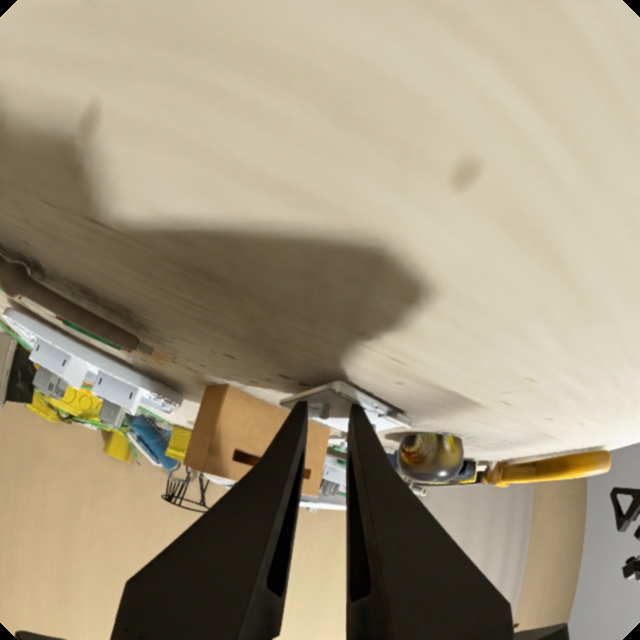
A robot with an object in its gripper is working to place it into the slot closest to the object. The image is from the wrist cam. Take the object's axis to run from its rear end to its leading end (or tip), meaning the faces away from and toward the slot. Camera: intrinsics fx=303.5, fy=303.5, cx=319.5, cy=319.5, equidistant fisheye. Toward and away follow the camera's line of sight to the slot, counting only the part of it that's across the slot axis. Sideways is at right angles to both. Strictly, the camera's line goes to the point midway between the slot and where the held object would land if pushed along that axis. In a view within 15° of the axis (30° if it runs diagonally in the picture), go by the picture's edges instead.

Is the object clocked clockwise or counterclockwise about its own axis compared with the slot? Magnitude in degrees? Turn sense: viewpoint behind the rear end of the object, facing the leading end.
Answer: 0 degrees
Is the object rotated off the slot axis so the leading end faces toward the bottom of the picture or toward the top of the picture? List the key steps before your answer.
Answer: Leading end at (321,420)
20 mm back along its center line: (364,410)
If it were straight, that would be at (366,419)
The difference has a component of 9.1 px toward the top of the picture
At about 2.89 px/mm, that's 9.1 / 2.89 = 3.1 mm
Its rear end leans asin(3.1 / 20) = 9° that way, so its leading end points toward the bottom of the picture
So: Down
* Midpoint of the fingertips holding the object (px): (328,413)
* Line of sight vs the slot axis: 41 degrees
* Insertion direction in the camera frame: [-0.75, 0.22, 0.62]
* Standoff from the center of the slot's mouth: 29.3 mm
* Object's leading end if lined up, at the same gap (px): (326,474)
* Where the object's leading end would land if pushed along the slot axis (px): (271,419)
